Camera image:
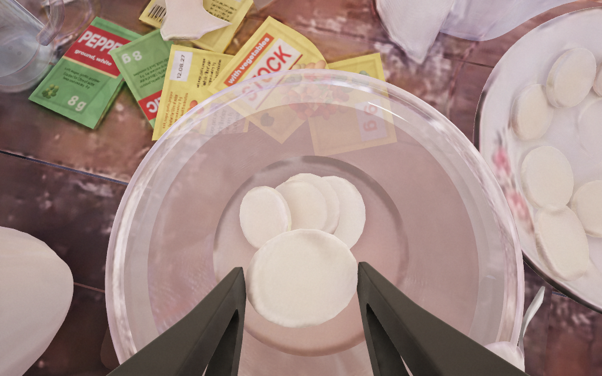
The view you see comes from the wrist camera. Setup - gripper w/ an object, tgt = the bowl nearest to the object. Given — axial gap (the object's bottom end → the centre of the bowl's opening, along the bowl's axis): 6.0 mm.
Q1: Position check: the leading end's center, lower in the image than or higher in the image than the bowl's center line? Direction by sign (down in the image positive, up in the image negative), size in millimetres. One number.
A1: 6.0
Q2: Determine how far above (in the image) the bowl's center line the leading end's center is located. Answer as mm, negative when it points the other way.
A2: -6.0
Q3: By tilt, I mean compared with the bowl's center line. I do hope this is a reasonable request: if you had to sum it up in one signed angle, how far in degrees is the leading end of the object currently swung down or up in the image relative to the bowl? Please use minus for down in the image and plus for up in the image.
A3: +11.2°
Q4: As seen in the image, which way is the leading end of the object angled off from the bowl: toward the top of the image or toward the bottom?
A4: top
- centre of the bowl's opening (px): (311, 259)
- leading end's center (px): (301, 276)
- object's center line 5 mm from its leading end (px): (301, 280)
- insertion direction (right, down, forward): [0.02, 0.16, 0.99]
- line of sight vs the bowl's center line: 5.2°
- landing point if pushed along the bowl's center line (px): (301, 273)
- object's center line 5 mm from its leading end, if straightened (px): (301, 278)
